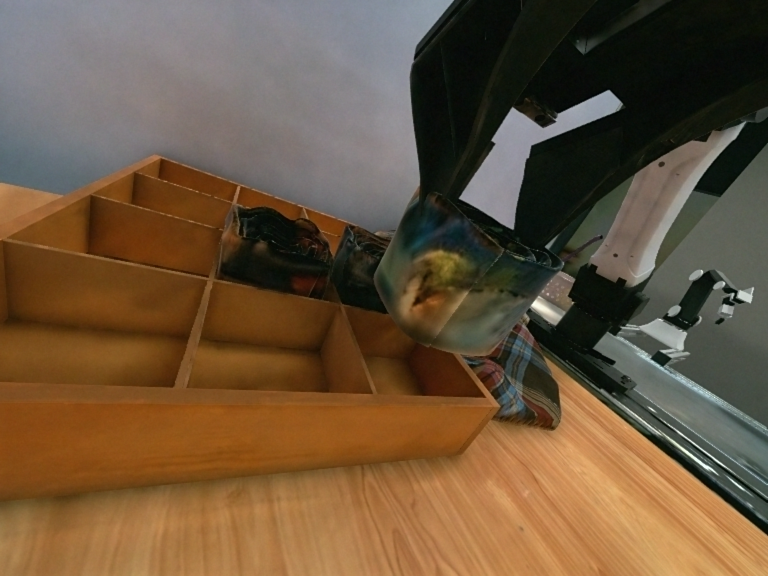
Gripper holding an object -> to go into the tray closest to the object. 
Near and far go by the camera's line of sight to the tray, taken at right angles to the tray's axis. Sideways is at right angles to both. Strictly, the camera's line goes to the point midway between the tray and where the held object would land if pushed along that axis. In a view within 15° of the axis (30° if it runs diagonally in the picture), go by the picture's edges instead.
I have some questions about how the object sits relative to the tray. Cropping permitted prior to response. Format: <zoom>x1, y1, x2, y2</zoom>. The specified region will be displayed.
<zoom>260, 190, 550, 480</zoom>
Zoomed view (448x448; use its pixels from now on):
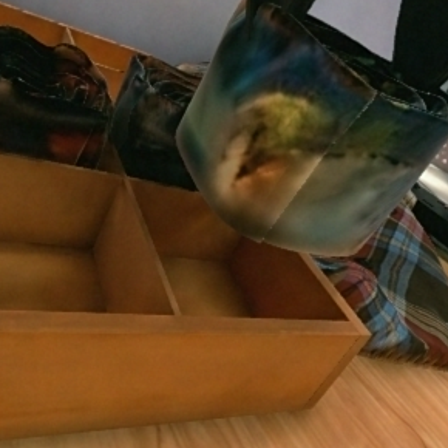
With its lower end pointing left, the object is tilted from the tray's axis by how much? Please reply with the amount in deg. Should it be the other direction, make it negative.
3
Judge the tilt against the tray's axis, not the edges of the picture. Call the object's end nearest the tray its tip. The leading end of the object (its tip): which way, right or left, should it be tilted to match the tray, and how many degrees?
Right, 3°
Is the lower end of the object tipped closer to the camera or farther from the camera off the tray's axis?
Farther
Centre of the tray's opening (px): (231, 246)
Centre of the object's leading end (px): (266, 183)
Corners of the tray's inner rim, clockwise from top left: (127, 178), (260, 204), (350, 322), (182, 317)
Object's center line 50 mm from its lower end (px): (333, 80)
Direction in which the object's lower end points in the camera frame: [-0.42, 0.79, 0.44]
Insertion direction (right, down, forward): [-0.41, 0.84, 0.36]
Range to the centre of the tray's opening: 20.3 cm
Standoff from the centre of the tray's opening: 33.6 mm
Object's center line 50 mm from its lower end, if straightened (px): (328, 75)
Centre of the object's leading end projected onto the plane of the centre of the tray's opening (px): (230, 244)
